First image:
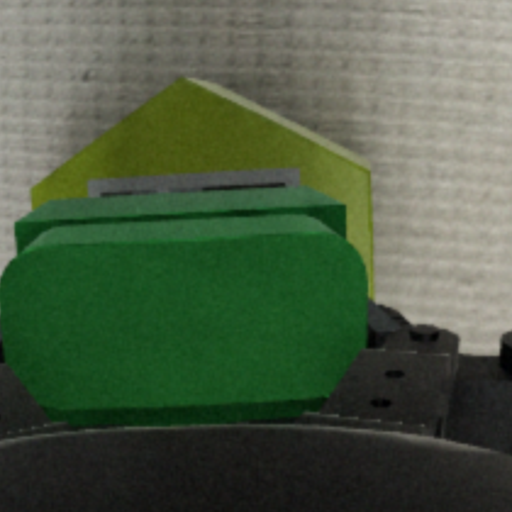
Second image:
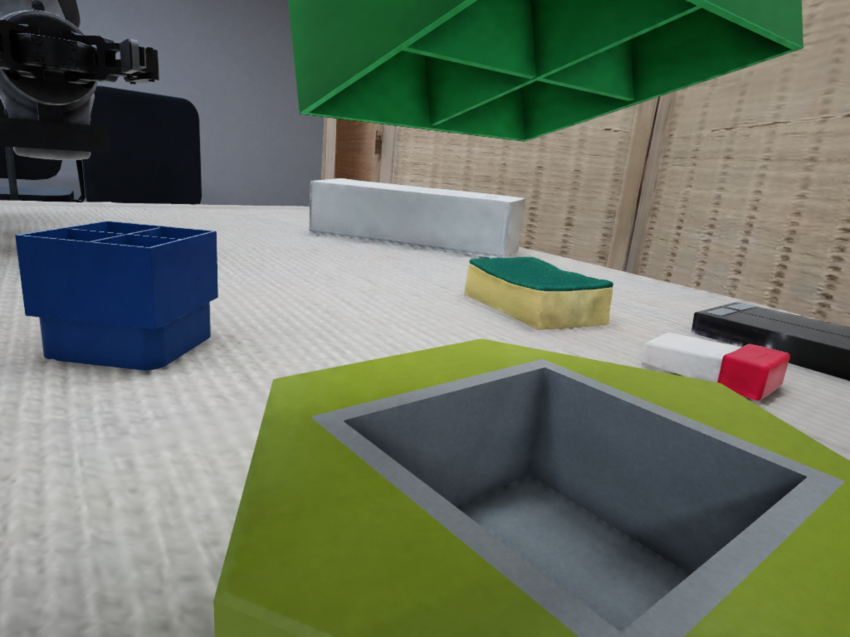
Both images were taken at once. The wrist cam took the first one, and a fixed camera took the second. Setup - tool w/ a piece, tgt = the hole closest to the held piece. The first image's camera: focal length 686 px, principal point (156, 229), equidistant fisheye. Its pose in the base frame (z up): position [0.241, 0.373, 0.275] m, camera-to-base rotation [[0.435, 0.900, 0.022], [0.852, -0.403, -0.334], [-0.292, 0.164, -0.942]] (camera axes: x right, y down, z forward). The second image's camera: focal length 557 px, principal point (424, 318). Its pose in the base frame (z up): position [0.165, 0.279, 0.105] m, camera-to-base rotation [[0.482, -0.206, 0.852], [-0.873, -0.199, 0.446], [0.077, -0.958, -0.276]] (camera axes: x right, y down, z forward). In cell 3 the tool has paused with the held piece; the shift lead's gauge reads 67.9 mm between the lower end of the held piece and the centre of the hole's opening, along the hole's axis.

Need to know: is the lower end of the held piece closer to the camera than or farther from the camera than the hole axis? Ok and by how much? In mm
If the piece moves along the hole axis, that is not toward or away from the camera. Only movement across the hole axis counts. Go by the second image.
Farther, 3.2 mm

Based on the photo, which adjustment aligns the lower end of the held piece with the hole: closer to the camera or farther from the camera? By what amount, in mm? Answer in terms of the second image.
Closer, 3.2 mm

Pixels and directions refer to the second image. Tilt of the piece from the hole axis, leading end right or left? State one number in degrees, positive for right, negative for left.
12

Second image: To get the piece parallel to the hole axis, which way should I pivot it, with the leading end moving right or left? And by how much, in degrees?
Left, 12 degrees

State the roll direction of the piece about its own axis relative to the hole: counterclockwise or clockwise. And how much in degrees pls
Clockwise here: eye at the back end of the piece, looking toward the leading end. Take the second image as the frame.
Clockwise, 1 degree

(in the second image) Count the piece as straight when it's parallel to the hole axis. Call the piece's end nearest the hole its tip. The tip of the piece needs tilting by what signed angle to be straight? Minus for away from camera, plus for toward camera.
-10°

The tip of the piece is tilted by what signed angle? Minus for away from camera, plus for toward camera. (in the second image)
+10°

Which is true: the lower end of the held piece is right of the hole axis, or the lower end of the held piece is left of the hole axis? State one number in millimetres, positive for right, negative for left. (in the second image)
-15.3

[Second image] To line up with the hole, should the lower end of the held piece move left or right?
Right
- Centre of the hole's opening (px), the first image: (196, 281)
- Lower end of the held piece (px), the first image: (185, 319)
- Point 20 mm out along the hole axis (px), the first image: (181, 295)
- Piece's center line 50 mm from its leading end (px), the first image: (188, 399)
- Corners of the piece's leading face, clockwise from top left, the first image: (48, 199), (309, 185), (309, 425), (70, 436)
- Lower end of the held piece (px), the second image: (536, 83)
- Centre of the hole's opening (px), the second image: (567, 447)
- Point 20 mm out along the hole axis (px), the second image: (582, 354)
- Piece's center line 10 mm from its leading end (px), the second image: (532, 25)
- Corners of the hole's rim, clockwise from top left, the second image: (342, 420), (544, 367), (808, 476), (620, 633)
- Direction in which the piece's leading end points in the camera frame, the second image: [0.08, 0.99, 0.07]
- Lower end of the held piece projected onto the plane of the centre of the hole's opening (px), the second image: (493, 427)
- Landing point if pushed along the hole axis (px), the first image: (235, 261)
